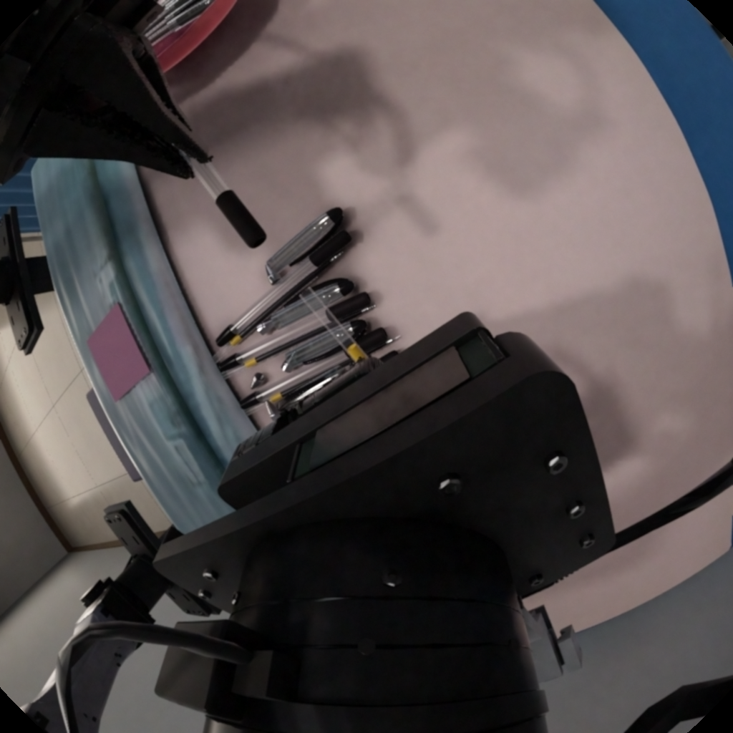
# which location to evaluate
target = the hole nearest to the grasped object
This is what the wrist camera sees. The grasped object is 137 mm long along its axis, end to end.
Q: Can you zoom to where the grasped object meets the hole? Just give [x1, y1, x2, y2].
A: [220, 210, 380, 370]
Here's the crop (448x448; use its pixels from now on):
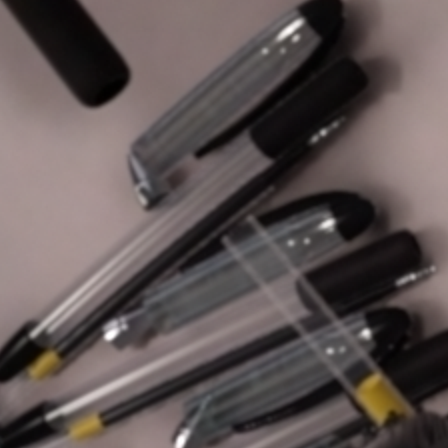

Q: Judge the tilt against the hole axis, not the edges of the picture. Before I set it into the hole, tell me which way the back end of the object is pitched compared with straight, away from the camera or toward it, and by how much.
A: Away from the camera by 12°

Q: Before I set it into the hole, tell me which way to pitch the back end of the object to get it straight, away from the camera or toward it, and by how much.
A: Toward the camera by 12°

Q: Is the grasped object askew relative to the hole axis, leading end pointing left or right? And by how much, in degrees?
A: 0°
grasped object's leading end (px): (237, 228)
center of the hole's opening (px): (109, 90)
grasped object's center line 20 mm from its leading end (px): (322, 330)
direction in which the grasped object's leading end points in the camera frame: [-0.60, -0.72, -0.36]
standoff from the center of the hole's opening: 0.029 m
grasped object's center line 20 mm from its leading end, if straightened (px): (324, 333)
